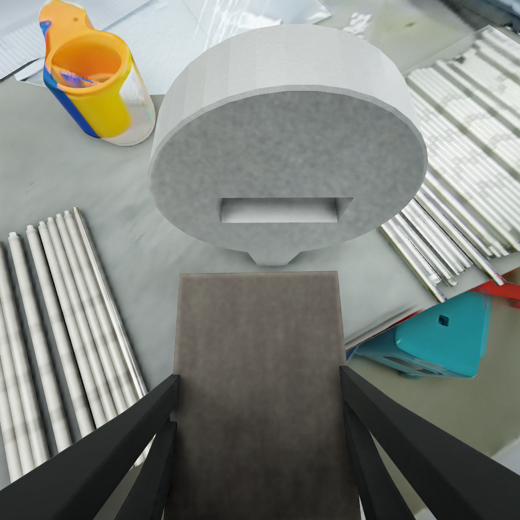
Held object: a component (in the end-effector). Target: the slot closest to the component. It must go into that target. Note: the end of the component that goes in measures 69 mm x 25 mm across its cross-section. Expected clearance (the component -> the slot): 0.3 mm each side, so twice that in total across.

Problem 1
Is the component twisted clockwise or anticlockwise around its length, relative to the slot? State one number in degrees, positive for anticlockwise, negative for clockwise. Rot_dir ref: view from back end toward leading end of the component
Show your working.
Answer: Across its leading end, its midline runs from (187, 277) to (330, 275)
Matched to the slot, that would run from (187, 277) to (329, 275)
So it's rolled about 1° anticlockwise
Final answer: 1
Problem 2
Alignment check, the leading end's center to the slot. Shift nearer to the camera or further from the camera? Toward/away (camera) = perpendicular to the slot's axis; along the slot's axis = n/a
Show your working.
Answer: Leading end at (258, 276), slot at (281, 211)
Gap along the axis ≈ 37.1 mm
Pushed straight in, it lands at (258, 209)
Its miss has a component of 2.5 px nearer to the camera
Scale that way ≈ 0.97 px/mm
Offset = 2.5 / 0.97 = 2.6 mm
Final answer: Further
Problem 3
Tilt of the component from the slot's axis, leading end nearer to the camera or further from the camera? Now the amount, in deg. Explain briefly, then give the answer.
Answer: If it were straight, the component would be seen about 75° from end-on
It's seen about 81° from end-on
Its back end leans 81 - 75 = 6° further from the camera, so its leading end points nearer to the camera
Final answer: Nearer, 6°
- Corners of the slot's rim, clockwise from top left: (212, 197), (354, 197), (337, 222), (220, 222)
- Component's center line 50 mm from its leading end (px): (260, 390)
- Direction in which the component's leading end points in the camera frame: [-0.02, -0.97, 0.23]
